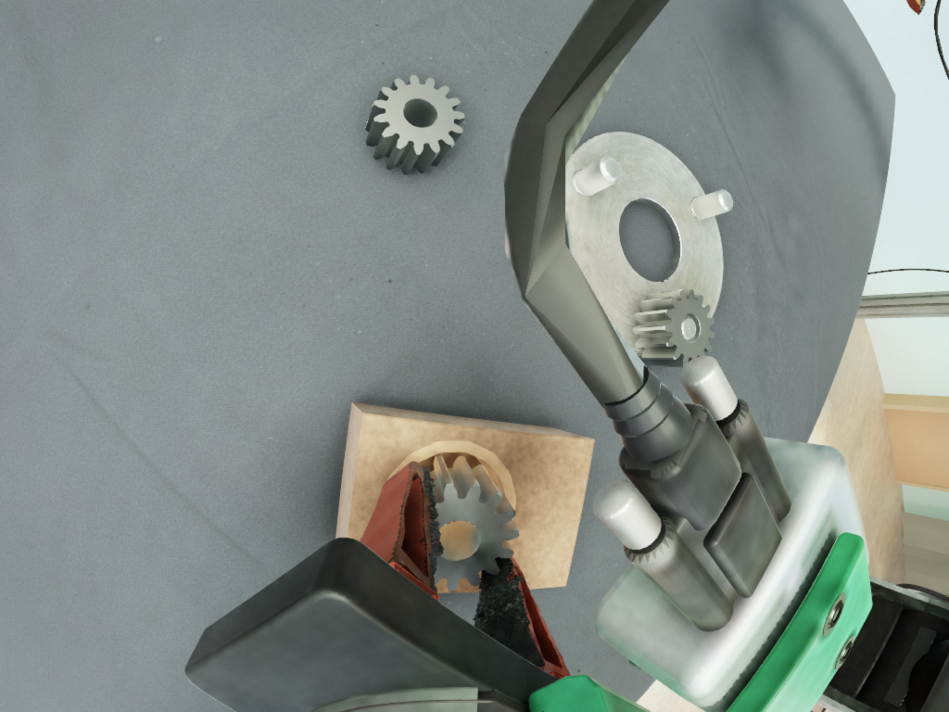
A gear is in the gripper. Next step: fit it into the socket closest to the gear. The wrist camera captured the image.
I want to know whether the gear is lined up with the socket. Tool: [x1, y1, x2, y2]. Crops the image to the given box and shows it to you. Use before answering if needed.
[290, 330, 570, 610]
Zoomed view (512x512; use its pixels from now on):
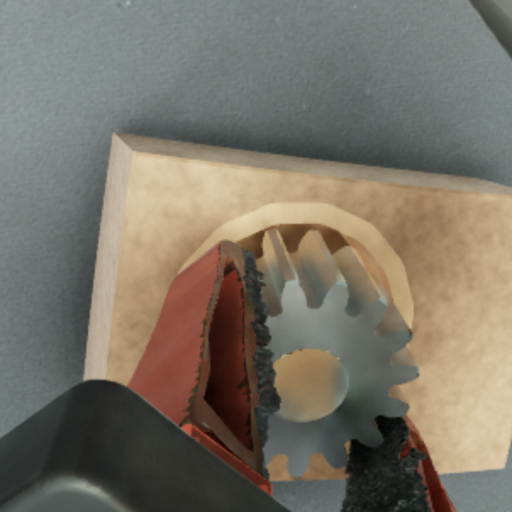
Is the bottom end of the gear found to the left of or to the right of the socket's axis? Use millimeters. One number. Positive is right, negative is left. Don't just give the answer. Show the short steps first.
Leading end at [284, 322], socket at [293, 330]
Gap along the axis ≈ 5.4 mm
Pushed straight in, it lands at [276, 314]
Its miss has a component of 16.5 px left
Scale that way ≈ 4.52 px/mm
Offset = 16.5 / 4.52 = 3.7 mm
So: -3.7
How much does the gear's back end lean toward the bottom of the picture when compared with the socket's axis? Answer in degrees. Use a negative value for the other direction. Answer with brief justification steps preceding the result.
Leading end at [284, 322]
20 mm back along its center line: [300, 371]
If it were straight, that would be at [317, 354]
The difference has a component of 15.0 px toward the bottom of the picture
At about 4.95 px/mm, that's 15.0 / 4.95 = 3.0 mm
Its back end leans asin(3.0 / 20) = 9° that way, so its leading end points toward the top of the picture
So: 9
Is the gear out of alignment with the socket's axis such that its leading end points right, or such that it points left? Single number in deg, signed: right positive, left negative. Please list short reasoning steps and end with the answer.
Leading end at [284, 322]
20 mm back along its center line: [300, 371]
If it were straight, that would be at [317, 354]
The difference has a component of 15.7 px left
At about 5.19 px/mm, that's 15.7 / 5.19 = 3.0 mm
Its back end leans asin(3.0 / 20) = 9° that way, so its leading end points right
So: 9
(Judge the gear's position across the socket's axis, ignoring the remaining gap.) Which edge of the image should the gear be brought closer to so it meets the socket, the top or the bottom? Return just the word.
bottom
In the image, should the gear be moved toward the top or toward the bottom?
Bottom
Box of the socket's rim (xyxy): [184, 223, 395, 429]
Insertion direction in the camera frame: [-0.36, 0.00, 0.93]
